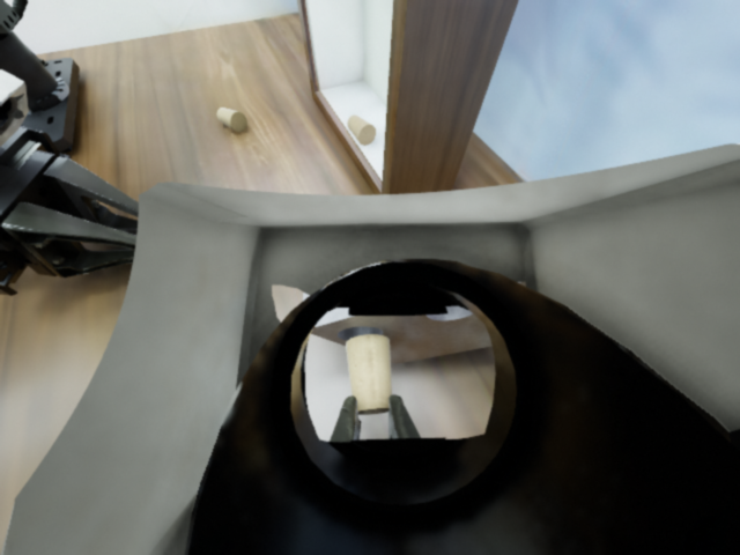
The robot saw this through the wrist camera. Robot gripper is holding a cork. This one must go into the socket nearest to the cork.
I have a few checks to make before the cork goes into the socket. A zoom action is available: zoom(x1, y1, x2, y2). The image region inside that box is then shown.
zoom(310, 290, 440, 420)
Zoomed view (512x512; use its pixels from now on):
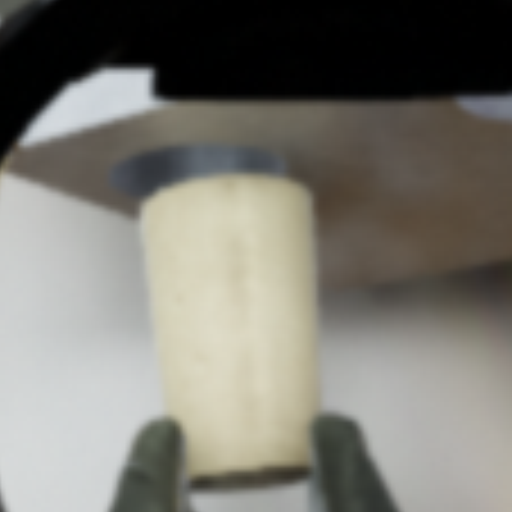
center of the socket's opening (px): (197, 174)
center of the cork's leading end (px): (226, 206)
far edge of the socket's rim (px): (199, 201)
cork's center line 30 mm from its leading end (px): (248, 477)
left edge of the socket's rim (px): (106, 180)
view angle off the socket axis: 72°
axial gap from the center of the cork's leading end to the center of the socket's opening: 3.5 mm
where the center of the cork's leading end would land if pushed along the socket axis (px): (224, 177)
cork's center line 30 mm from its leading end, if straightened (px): (243, 479)
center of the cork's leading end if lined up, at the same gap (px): (198, 203)
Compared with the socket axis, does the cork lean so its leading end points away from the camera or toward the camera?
away
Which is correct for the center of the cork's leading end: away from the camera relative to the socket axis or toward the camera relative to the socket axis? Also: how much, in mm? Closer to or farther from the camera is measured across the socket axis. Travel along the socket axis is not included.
away, 1.8 mm
